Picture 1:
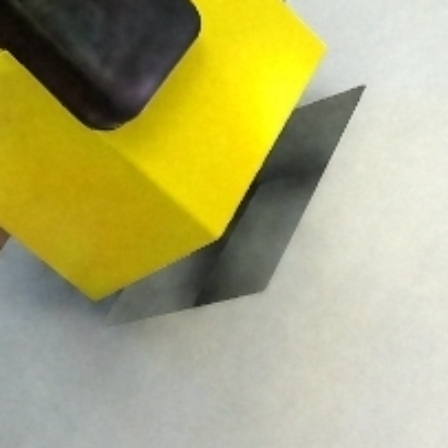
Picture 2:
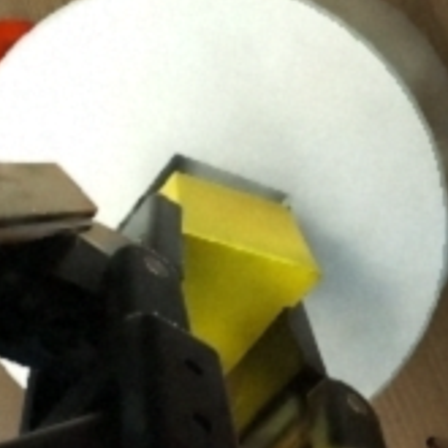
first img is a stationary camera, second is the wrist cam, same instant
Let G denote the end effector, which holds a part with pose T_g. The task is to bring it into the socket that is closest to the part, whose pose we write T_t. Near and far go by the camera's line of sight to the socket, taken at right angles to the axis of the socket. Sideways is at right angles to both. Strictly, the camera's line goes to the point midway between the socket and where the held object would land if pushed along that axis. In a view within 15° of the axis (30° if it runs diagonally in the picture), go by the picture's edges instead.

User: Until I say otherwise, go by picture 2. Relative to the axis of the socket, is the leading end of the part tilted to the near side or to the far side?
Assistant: Near side
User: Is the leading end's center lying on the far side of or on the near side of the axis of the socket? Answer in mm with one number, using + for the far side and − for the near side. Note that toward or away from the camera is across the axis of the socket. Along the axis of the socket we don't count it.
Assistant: 1
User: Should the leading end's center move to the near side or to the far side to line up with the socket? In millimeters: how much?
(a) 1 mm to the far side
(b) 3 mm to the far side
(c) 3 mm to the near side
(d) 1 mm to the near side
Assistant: d
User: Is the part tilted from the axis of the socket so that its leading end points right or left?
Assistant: Left
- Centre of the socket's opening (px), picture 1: x=238, y=200
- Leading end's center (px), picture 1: x=215, y=170
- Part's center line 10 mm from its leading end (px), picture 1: x=172, y=129
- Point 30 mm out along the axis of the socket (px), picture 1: x=127, y=66
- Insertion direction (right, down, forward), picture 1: [0.53, 0.72, 0.44]
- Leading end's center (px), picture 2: x=180, y=250
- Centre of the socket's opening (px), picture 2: x=182, y=237
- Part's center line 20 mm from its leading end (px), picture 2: x=182, y=287
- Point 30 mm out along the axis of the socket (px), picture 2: x=163, y=273
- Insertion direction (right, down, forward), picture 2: [0.19, -0.25, 0.95]
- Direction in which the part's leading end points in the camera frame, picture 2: [0.03, -0.37, 0.93]
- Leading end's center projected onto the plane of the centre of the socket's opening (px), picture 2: x=184, y=244
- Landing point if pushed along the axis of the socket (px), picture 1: x=236, y=195
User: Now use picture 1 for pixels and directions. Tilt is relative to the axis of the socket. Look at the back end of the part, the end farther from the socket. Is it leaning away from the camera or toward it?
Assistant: Away
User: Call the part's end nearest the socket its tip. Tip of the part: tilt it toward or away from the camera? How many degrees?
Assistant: Away, 10°
